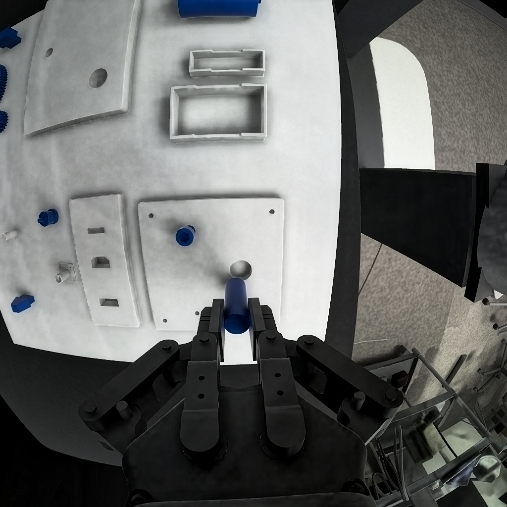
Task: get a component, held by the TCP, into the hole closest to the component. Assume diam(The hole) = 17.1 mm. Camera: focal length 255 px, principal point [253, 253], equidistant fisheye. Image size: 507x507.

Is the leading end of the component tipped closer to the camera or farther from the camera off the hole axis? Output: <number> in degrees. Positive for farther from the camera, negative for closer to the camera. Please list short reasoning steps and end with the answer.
If it were straight, the component would be seen about 25° from end-on
It's seen about 28° from end-on
Its tail end leans 28 - 25 = 3° farther from the camera, so its leading end points closer to the camera
Final answer: -3

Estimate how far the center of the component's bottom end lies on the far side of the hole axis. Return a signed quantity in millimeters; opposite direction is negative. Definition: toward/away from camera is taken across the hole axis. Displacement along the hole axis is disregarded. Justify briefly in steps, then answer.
Leading end at [235, 286], hole at [240, 270]
Gap along the axis ≈ 4.3 mm
Pushed straight in, it lands at [235, 284]
Its miss has a component of 13.5 px farther from the camera
Scale that way ≈ 1.18 px/mm
Offset = 13.5 / 1.18 = 11.4 mm
Final answer: 11.4

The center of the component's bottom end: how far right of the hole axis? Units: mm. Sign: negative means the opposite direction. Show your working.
Leading end at [235, 286], hole at [240, 270]
Gap along the axis ≈ 4.3 mm
Pushed straight in, it lands at [235, 284]
Its miss has a component of 6.1 px left
Scale that way ≈ 1.28 px/mm
Offset = 6.1 / 1.28 = 4.8 mm
Final answer: -4.8

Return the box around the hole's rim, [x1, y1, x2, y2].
[229, 260, 251, 280]

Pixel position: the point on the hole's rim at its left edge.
[229, 271]

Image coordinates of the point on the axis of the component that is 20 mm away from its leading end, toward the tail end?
[235, 300]

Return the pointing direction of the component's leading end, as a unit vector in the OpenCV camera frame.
[-0.08, -0.36, 0.93]

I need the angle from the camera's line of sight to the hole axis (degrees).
21

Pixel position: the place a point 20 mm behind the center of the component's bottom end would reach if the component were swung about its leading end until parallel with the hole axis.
[235, 298]
